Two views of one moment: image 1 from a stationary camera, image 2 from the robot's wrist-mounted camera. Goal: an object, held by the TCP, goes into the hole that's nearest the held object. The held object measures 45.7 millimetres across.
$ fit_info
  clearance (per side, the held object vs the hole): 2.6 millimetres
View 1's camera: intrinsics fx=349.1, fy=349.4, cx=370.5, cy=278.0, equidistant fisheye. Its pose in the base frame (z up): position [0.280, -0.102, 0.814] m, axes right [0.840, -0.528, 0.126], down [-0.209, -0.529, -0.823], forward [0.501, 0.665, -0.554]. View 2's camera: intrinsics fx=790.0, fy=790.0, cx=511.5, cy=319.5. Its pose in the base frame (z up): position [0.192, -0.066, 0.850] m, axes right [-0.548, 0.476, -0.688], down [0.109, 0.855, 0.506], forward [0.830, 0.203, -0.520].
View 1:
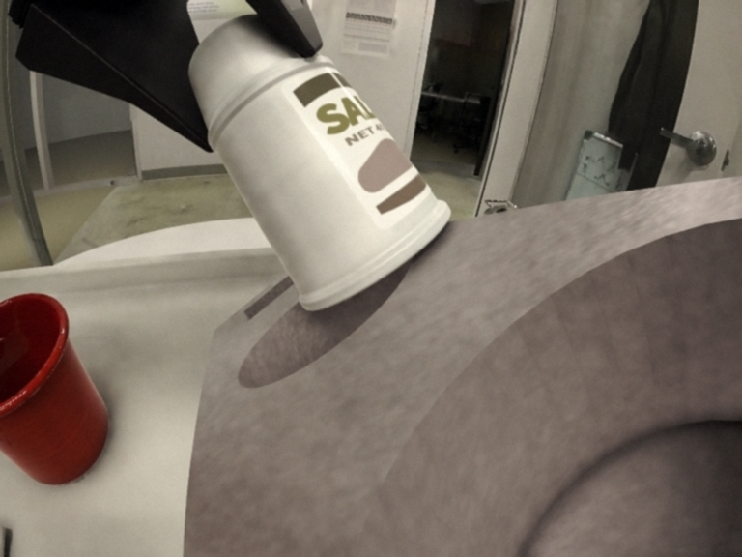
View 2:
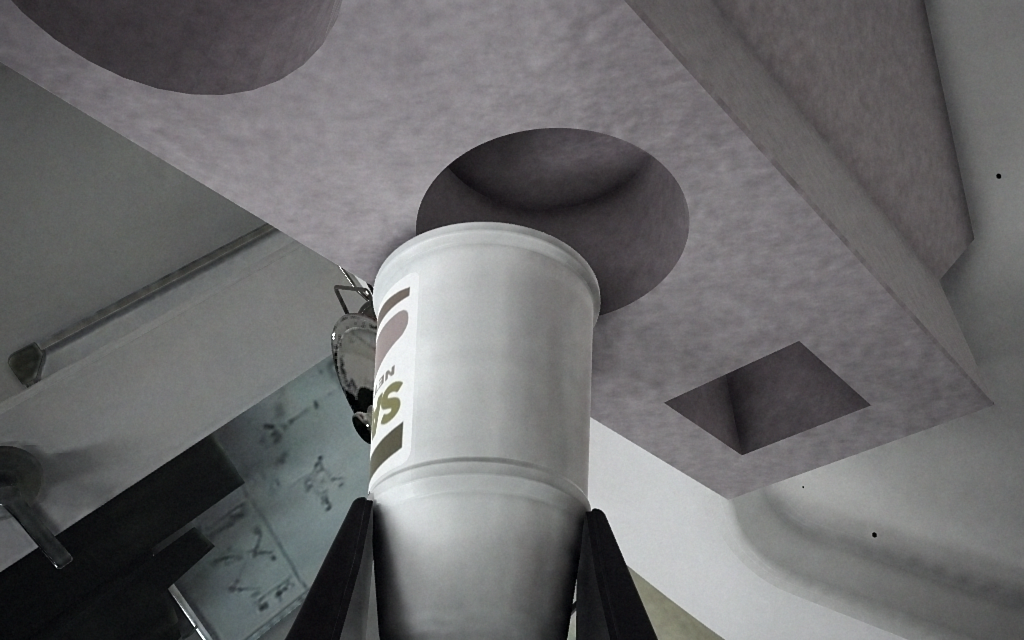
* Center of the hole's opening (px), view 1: (319, 311)
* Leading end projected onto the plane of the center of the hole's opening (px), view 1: (377, 259)
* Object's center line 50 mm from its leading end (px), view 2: (480, 534)
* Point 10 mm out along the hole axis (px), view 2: (553, 278)
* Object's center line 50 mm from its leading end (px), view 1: (268, 100)
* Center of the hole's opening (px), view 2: (551, 238)
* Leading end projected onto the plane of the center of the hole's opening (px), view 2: (487, 296)
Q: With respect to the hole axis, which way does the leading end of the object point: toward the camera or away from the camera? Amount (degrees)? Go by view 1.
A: Toward, 1 deg
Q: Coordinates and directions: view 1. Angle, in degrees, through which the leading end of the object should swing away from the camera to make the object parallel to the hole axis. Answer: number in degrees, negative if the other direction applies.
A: 1
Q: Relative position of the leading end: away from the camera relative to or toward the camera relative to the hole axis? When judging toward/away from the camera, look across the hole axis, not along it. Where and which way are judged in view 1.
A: Away
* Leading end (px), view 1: (375, 256)
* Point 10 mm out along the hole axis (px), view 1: (294, 277)
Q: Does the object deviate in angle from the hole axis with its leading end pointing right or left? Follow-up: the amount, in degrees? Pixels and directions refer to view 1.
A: Left, 1 deg
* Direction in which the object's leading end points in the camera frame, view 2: [0.00, -0.79, 0.61]
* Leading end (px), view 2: (487, 299)
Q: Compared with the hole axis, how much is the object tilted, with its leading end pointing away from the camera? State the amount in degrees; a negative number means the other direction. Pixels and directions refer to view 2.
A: -1
